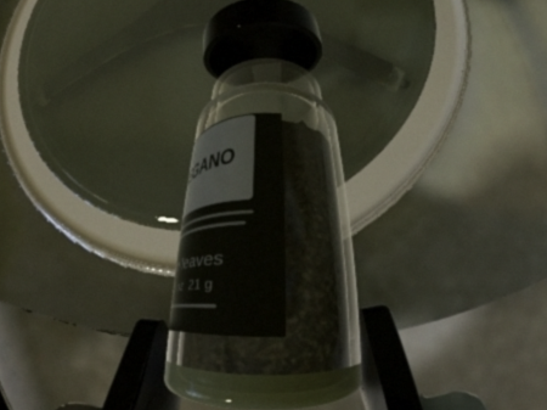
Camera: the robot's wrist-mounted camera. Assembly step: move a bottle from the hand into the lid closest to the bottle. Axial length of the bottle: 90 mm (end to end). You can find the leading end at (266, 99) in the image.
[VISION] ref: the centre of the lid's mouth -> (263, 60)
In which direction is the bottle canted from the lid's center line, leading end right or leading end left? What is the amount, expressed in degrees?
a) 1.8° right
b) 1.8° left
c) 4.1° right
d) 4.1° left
c

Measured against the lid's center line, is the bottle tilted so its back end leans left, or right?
Left

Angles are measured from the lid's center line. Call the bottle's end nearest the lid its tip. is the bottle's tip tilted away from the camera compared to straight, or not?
yes

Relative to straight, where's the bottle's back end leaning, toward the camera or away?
It's leaning toward the camera.
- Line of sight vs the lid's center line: 57.4°

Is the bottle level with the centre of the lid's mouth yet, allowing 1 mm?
No
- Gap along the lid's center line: 16.5 mm
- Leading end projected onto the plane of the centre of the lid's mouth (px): (262, 59)
